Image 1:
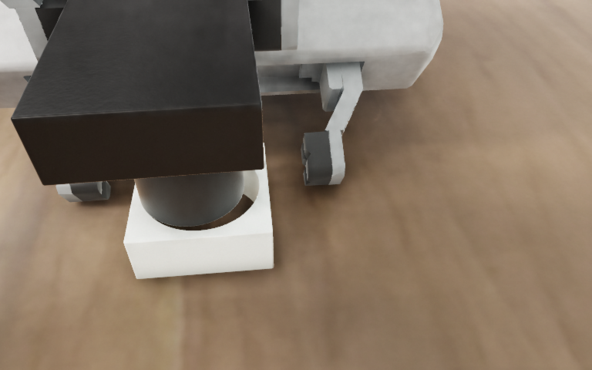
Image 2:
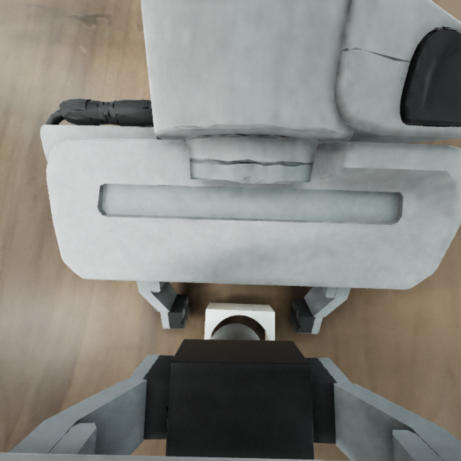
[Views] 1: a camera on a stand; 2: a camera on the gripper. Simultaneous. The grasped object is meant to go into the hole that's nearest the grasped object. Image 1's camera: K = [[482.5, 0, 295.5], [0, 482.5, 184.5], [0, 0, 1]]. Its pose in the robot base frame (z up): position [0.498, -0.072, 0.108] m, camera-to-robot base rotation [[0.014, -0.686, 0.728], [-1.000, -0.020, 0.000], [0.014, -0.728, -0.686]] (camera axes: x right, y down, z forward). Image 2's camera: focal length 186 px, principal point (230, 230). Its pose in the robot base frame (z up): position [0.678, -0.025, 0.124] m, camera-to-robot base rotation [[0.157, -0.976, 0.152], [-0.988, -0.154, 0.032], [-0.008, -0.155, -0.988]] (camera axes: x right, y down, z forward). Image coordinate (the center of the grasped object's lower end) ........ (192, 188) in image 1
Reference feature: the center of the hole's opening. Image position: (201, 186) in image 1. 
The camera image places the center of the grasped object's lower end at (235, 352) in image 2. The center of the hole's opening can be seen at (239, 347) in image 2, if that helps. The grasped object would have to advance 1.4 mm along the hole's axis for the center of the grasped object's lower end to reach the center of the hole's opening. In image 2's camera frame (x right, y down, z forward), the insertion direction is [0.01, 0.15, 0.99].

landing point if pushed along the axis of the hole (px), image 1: (193, 191)
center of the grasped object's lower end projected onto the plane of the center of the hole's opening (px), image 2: (235, 350)
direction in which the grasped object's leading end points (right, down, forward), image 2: [0.01, 0.14, 0.99]
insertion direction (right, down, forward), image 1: [-0.01, 0.73, 0.69]
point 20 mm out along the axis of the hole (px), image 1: (194, 142)
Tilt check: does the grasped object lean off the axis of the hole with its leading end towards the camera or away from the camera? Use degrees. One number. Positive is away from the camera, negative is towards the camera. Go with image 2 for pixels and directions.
-1
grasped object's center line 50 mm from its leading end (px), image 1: (169, 60)
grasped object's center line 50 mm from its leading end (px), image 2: (237, 417)
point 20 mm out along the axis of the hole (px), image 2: (240, 364)
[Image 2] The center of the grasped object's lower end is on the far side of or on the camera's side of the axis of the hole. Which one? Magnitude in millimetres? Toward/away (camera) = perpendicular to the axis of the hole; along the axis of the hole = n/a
far side, 1.7 mm
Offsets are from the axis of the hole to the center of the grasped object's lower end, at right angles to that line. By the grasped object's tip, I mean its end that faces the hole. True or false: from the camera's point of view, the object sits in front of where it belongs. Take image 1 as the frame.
True
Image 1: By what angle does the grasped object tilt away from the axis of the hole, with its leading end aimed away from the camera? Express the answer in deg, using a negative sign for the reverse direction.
1
